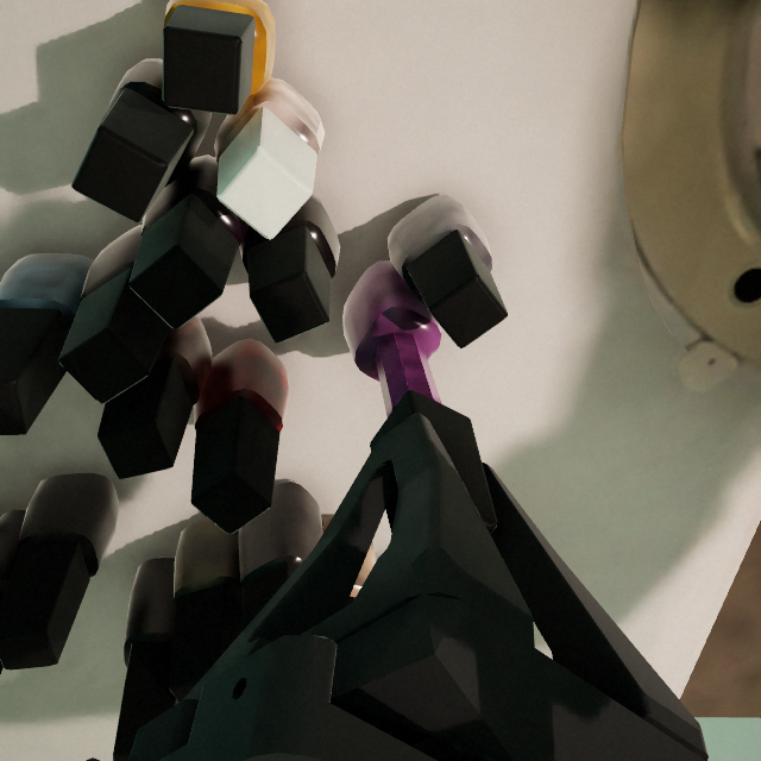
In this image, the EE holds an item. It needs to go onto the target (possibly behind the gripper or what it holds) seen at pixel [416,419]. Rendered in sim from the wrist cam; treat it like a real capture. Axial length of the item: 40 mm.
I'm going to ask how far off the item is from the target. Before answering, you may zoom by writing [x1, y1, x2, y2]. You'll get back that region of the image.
[350, 350, 490, 490]
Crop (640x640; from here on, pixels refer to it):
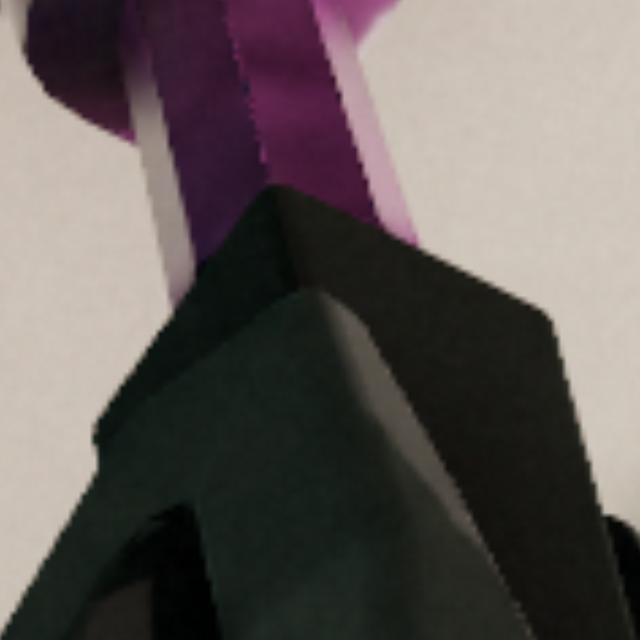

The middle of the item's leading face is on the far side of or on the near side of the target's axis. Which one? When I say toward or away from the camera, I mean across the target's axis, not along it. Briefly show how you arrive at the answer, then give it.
Leading end at (322, 379), target at (305, 316)
Gap along the axis ≈ 8.7 mm
Pushed straight on, it lands at (299, 295)
Its miss has a component of 21.6 px to the near side
Scale that way ≈ 14.37 px/mm
Offset = 21.6 / 14.37 = 1.5 mm
=> Near side
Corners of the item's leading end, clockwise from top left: (269, 175), (563, 318), (370, 569), (81, 440)
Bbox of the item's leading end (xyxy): [81, 175, 563, 569]
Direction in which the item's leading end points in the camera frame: [-0.10, -0.50, 0.86]
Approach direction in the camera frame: [-0.10, -0.50, 0.86]
